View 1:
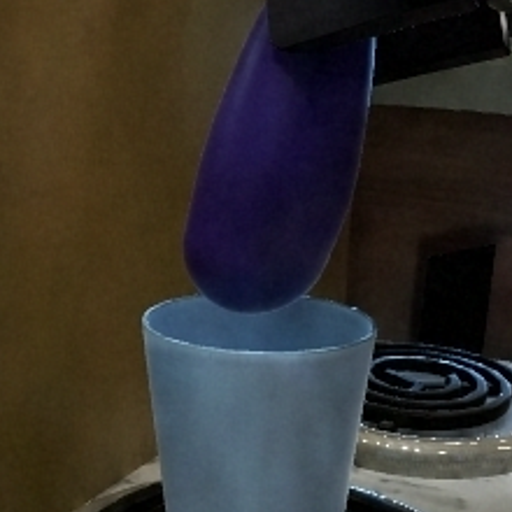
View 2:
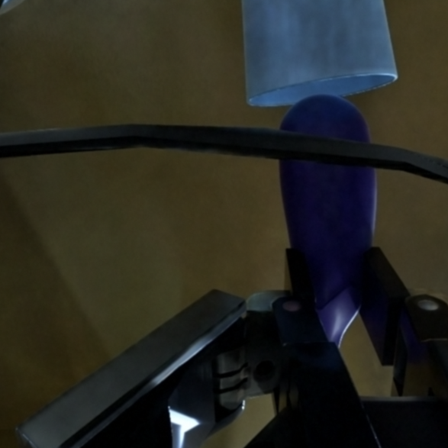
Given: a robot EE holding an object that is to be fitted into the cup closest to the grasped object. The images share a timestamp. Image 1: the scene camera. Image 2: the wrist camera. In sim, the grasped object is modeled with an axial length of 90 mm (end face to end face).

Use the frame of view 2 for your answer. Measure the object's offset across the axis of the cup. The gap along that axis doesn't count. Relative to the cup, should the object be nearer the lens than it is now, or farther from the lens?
Nearer
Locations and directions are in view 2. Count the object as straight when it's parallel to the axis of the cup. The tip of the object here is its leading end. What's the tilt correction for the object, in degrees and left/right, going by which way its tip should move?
2° left
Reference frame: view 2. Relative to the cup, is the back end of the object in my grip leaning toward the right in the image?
No
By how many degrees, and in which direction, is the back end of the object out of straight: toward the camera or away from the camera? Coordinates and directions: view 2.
12°, toward the camera
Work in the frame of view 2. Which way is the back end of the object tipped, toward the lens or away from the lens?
Toward the lens
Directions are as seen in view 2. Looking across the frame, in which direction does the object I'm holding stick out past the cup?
To the left.
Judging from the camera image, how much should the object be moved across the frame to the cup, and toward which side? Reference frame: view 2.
0.7 mm toward the right
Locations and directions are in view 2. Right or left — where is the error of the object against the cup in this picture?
Left
